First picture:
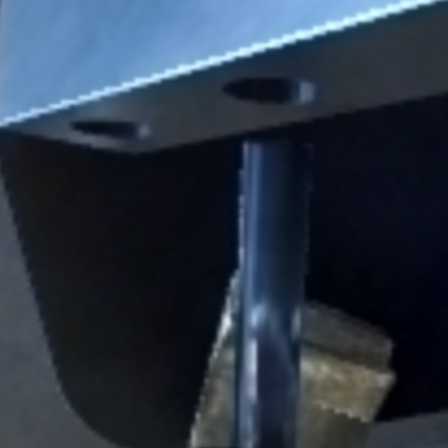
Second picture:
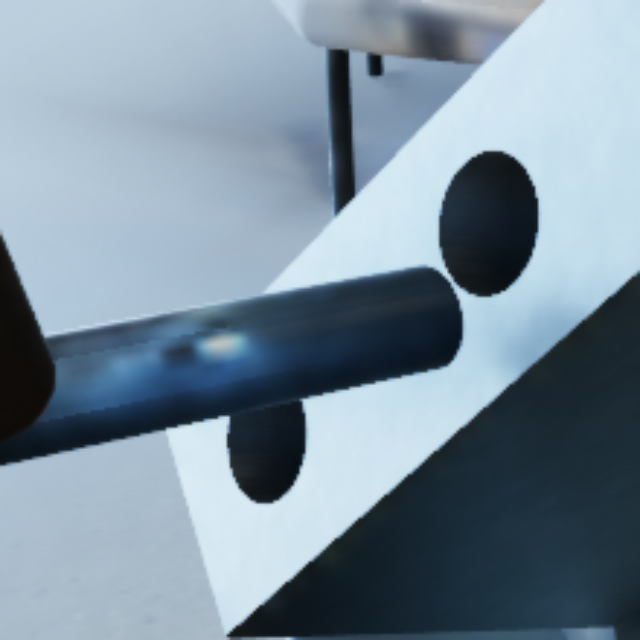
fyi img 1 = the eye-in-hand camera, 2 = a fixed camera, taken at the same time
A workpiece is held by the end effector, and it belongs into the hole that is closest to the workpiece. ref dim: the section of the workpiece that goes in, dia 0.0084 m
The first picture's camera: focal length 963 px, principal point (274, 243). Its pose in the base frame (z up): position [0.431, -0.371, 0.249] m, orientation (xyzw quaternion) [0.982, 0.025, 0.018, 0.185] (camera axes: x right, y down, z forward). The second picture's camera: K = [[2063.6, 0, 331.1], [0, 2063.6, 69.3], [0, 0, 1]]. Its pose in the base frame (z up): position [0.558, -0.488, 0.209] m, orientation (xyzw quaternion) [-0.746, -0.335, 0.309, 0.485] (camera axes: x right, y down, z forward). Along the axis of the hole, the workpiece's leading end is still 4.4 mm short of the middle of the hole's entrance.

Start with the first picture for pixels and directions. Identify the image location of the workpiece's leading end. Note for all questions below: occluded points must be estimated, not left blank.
(278, 142)

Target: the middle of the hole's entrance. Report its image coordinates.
(273, 91)

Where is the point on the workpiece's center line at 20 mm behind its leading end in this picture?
(270, 300)

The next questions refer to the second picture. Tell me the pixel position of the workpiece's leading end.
(432, 316)

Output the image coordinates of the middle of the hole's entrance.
(487, 223)

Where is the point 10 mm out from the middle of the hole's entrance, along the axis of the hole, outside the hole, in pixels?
(394, 210)

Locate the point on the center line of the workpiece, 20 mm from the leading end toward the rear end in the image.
(223, 358)

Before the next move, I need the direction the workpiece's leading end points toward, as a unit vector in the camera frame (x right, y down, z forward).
[0.81, -0.09, 0.58]

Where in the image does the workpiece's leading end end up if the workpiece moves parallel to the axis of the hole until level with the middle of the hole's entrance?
(472, 320)

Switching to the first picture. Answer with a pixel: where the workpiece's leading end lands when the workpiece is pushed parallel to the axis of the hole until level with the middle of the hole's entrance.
(279, 107)

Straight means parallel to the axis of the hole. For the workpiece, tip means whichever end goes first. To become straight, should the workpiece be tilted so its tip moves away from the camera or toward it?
It should be tilted so its tip moves away from the camera.

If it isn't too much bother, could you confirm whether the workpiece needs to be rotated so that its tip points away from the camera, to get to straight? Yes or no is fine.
Yes

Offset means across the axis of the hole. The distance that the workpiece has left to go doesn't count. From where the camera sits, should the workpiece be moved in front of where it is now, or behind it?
in front

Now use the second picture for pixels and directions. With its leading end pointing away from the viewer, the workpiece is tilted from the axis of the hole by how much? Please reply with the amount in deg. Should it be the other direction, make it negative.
-3

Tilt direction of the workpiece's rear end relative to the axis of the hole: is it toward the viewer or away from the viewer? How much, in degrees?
away, 3°
